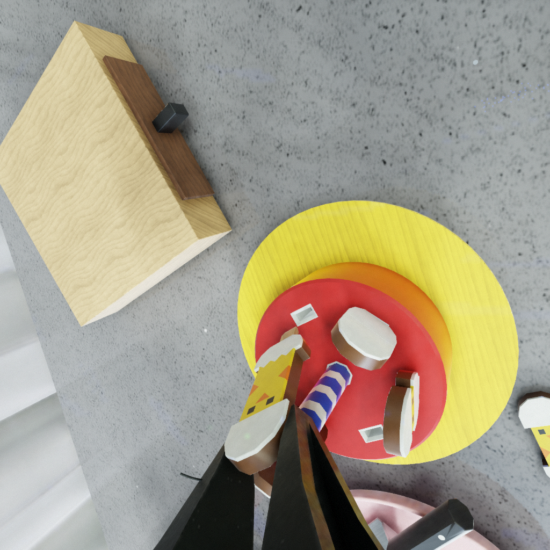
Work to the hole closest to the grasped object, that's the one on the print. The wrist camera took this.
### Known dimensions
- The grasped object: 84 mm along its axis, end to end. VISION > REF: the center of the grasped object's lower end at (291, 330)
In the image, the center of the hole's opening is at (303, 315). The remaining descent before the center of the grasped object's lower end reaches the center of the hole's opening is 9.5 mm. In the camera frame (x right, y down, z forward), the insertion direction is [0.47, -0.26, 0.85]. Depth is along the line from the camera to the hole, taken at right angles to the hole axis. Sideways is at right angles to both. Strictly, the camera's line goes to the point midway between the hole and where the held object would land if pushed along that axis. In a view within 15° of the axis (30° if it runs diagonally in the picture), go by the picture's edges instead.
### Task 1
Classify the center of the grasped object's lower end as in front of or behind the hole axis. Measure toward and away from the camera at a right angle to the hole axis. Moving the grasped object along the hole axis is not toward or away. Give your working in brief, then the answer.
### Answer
Leading end at (291, 330), hole at (303, 315)
Gap along the axis ≈ 9.5 mm
Pushed straight in, it lands at (298, 323)
Its miss has a component of 9.3 px away from the viewer
Scale that way ≈ 1.58 px/mm
Offset = 9.3 / 1.58 = 5.9 mm
Answer: Behind
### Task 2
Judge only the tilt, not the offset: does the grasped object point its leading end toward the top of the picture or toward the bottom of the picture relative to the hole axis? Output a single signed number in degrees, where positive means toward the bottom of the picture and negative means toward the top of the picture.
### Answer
-16
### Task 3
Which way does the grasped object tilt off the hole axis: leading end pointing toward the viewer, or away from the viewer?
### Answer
Away
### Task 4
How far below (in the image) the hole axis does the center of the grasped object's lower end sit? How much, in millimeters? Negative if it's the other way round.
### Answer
1.5
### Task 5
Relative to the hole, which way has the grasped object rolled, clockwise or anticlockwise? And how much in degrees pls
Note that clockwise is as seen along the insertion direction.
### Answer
Anticlockwise, 1°
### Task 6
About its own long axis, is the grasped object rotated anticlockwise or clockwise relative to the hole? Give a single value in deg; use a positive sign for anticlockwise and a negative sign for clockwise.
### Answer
1
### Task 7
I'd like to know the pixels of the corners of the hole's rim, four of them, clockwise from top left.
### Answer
(292, 314), (309, 306), (315, 315), (298, 324)
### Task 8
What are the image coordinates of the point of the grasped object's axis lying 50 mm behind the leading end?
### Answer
(272, 393)
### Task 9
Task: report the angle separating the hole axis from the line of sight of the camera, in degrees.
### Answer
32°
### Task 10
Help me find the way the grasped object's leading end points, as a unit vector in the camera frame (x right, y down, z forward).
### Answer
[0.18, -0.36, 0.91]
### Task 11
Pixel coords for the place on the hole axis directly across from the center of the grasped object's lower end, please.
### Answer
(296, 321)
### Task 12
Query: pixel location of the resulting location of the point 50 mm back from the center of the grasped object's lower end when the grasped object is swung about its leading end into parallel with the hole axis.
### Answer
(237, 378)
